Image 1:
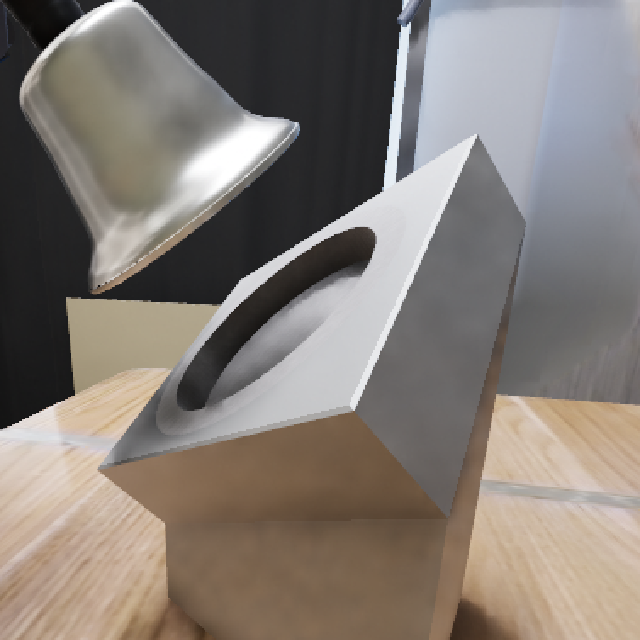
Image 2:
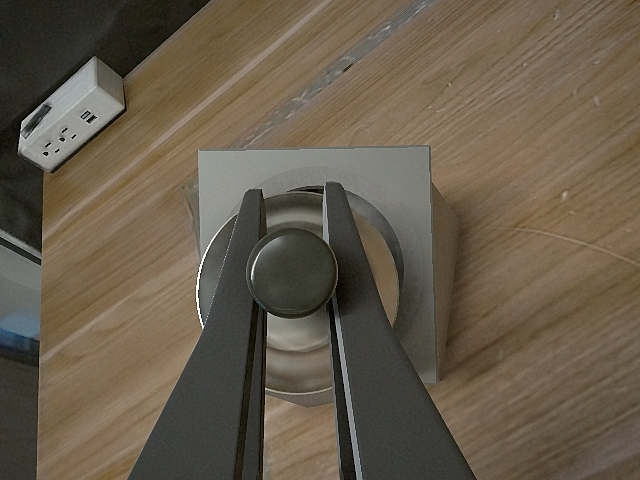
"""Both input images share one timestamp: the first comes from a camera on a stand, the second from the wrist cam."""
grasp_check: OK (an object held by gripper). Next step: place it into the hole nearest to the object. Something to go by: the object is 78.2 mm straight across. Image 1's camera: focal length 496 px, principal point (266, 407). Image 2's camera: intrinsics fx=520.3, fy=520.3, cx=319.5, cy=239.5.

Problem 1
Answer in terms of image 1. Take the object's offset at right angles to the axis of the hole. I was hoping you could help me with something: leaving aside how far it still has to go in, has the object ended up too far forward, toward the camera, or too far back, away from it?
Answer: back
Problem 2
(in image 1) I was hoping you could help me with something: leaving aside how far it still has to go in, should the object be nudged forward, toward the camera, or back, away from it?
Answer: forward
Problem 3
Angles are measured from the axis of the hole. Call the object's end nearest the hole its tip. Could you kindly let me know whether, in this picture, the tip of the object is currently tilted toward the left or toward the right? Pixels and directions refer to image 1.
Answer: The tip is tilted toward the left.
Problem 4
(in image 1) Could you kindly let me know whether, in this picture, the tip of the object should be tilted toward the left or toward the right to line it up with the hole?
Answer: The tip should be tilted toward the right.
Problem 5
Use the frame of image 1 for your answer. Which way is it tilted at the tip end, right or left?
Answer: left
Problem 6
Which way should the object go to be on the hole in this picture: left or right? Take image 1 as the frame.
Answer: left
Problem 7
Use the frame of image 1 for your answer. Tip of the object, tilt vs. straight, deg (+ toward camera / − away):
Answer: -3°
